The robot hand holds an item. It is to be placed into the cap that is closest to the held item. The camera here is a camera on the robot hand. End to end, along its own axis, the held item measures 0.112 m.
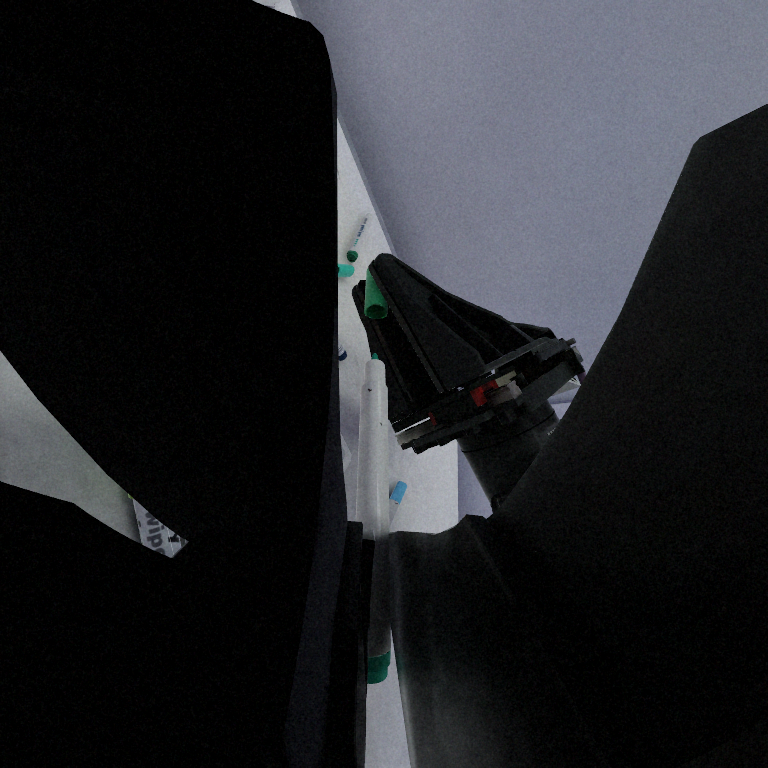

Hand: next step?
It's lined up and straight, so slide it straight in.
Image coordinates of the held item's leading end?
(375, 353)
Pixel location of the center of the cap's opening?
(376, 311)
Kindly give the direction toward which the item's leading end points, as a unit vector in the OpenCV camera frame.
[0.00, -0.87, 0.49]
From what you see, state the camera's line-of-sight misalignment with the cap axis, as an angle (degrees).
47
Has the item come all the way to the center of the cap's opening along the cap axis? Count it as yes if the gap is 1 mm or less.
No
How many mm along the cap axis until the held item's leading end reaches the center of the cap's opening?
25.7 mm
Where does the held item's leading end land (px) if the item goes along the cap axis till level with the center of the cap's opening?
(376, 312)
